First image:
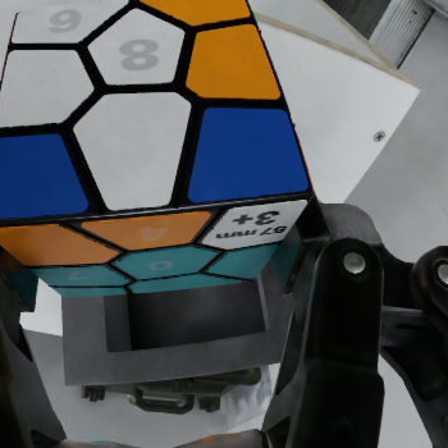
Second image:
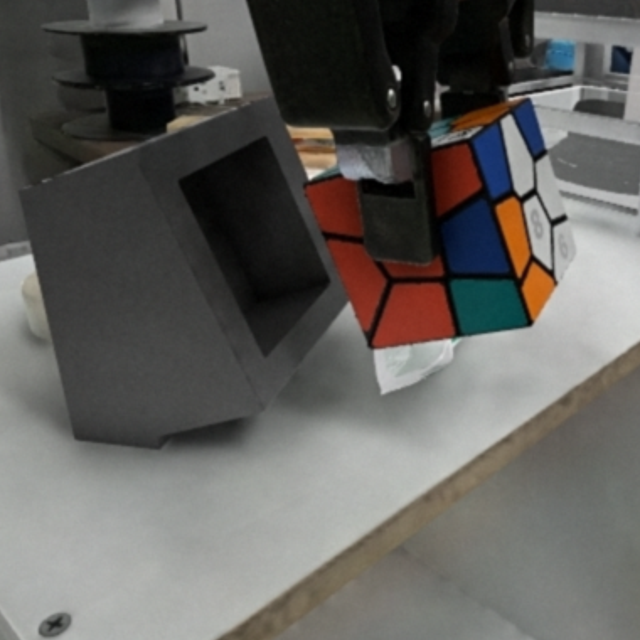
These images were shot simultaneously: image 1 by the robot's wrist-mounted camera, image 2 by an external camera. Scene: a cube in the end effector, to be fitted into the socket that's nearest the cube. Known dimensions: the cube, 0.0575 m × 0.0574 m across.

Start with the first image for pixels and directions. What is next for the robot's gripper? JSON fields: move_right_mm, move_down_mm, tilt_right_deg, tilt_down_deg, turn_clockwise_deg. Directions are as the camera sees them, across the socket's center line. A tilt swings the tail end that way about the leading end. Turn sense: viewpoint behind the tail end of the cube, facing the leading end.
{"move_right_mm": 1.0, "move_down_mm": 10.6, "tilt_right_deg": -10, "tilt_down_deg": 1, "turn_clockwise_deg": -1}
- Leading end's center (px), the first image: [150, 203]
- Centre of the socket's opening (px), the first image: [177, 265]
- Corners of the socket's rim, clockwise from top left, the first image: [98, 208], [240, 180], [270, 330], [107, 352]
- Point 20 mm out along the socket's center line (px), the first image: [167, 252]
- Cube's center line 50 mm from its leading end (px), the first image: [137, 102]
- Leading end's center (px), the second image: [377, 237]
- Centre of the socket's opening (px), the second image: [265, 239]
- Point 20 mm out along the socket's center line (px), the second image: [315, 224]
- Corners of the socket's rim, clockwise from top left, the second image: [176, 180], [266, 135], [331, 282], [264, 359]
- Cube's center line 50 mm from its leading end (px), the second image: [510, 208]
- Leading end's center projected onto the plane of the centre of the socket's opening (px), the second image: [278, 266]
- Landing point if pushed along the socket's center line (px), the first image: [174, 240]

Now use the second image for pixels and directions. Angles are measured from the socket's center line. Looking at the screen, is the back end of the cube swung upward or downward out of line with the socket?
downward

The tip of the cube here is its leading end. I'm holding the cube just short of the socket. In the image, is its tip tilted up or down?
Up
